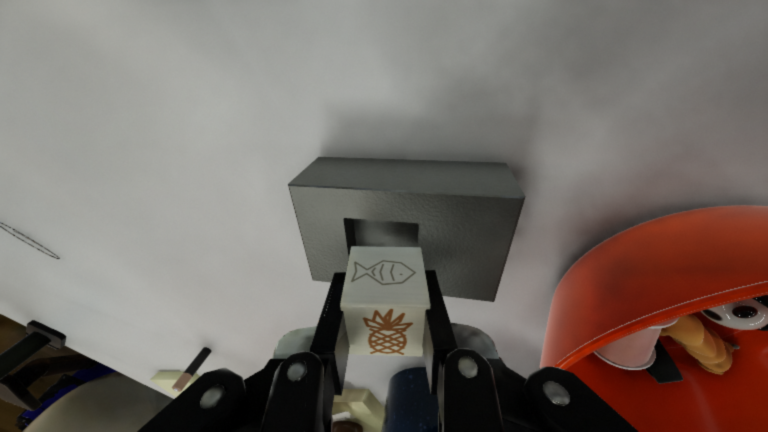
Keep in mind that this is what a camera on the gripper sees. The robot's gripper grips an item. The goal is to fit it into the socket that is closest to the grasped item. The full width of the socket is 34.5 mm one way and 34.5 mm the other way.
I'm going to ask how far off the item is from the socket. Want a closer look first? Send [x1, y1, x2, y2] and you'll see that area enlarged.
[260, 160, 470, 370]
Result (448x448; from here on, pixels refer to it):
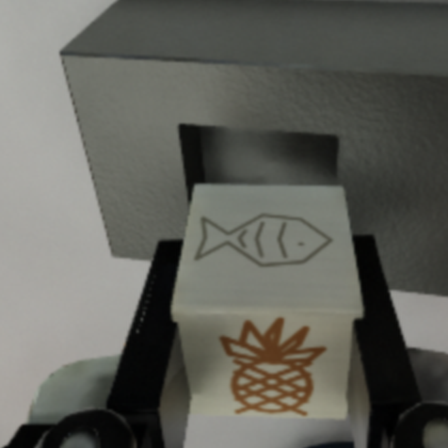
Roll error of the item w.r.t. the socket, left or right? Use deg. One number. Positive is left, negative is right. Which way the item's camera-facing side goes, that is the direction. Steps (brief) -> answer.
Across its leading end, its midline runs from (197, 237) to (338, 239)
Matched to the socket, that would run from (197, 239) to (338, 237)
So it's rolled about 2° right
Final answer: -2
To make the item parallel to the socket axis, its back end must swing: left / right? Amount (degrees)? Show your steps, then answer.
Leading end at (267, 238)
30 mm back along its center line: (266, 365)
If it were straight, that would be at (237, 364)
The difference has a component of 28.9 px right
At about 5.92 px/mm, that's 28.9 / 5.92 = 4.9 mm
Its back end leans asin(4.9 / 30) = 9° that way, so its leading end points left
Final answer: Left, 9°
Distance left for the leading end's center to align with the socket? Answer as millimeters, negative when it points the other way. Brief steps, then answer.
Leading end at (267, 238), socket at (259, 192)
Gap along the axis ≈ 9.4 mm
Pushed straight in, it lands at (275, 209)
Its miss has a component of 19.6 px right
Scale that way ≈ 4.4 px/mm
Offset = 19.6 / 4.4 = 4.5 mm
Final answer: +4.5
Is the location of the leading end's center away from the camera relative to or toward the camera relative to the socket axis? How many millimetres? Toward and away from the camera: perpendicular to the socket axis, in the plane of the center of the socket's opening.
Away, 3.6 mm
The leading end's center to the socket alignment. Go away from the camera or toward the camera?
Toward
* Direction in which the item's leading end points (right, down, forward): [0.01, -0.54, 0.84]
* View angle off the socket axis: 42°
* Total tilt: 10°
